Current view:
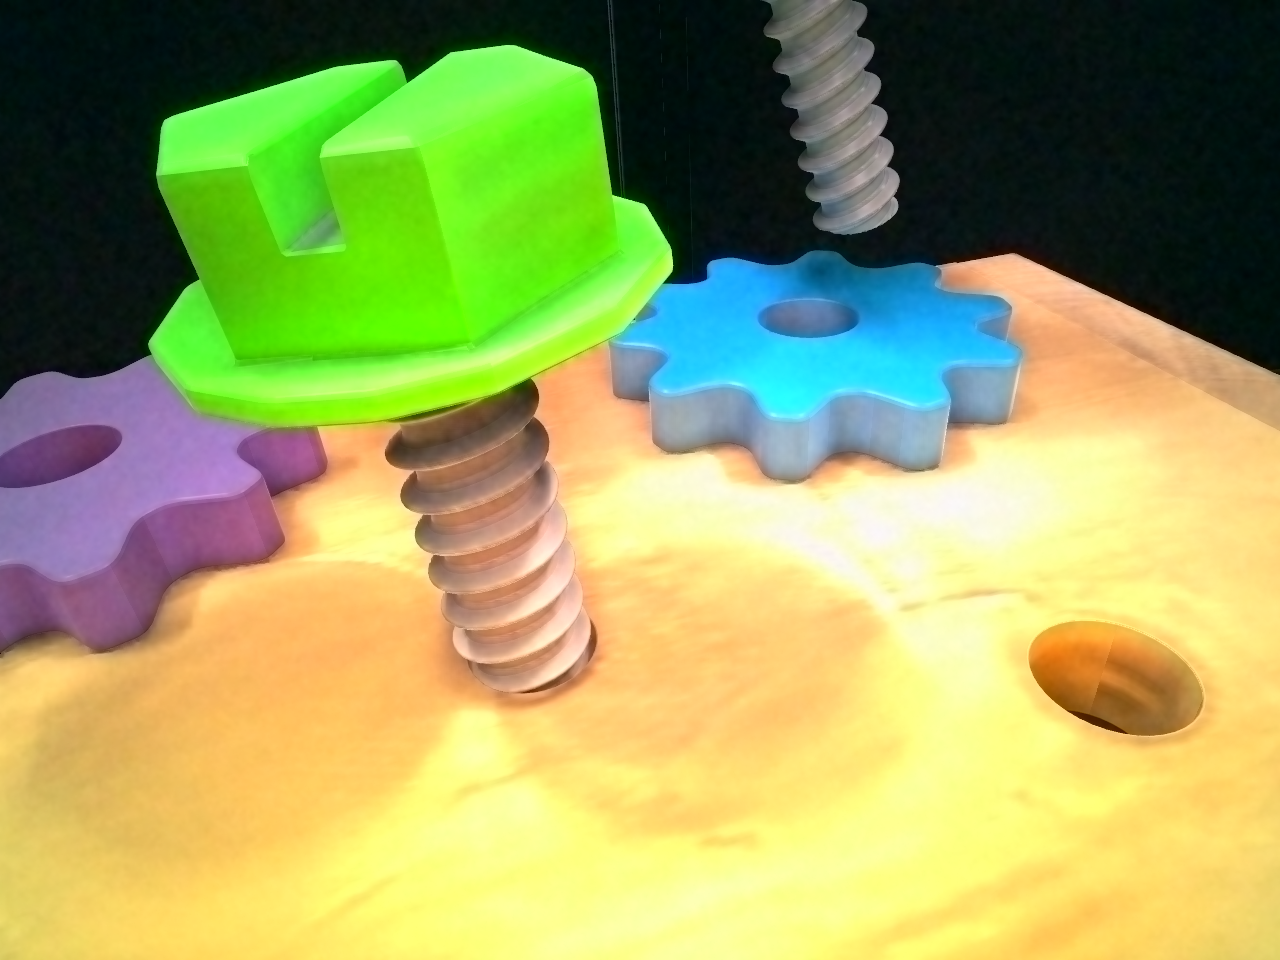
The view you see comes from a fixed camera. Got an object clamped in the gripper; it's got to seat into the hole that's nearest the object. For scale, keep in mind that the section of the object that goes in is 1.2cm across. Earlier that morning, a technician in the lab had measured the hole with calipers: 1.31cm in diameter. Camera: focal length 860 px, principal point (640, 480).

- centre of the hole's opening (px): (808, 316)
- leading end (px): (856, 219)
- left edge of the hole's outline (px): (757, 315)
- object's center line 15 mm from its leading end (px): (830, 106)
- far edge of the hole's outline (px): (810, 297)
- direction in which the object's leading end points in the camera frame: [0.35, 0.73, 0.58]
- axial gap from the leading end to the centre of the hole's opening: 11.3 mm
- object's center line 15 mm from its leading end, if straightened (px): (865, 95)
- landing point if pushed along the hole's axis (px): (850, 301)
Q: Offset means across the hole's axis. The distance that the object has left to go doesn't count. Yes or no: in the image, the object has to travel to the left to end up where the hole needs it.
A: Yes
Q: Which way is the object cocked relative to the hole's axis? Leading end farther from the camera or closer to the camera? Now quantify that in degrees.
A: 9° farther
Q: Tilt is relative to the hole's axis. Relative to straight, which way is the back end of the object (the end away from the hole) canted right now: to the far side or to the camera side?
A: Camera side
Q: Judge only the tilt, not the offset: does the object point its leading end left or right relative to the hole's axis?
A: right
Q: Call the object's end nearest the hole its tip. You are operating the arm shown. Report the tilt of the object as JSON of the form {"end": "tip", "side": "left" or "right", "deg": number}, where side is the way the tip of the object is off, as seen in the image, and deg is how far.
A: {"end": "tip", "side": "right", "deg": 16}
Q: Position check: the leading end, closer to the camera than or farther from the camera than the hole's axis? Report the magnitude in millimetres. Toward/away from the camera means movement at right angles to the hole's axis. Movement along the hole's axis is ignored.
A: 5.7 mm farther
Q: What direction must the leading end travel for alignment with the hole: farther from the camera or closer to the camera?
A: closer
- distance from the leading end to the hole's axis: 7.9 mm
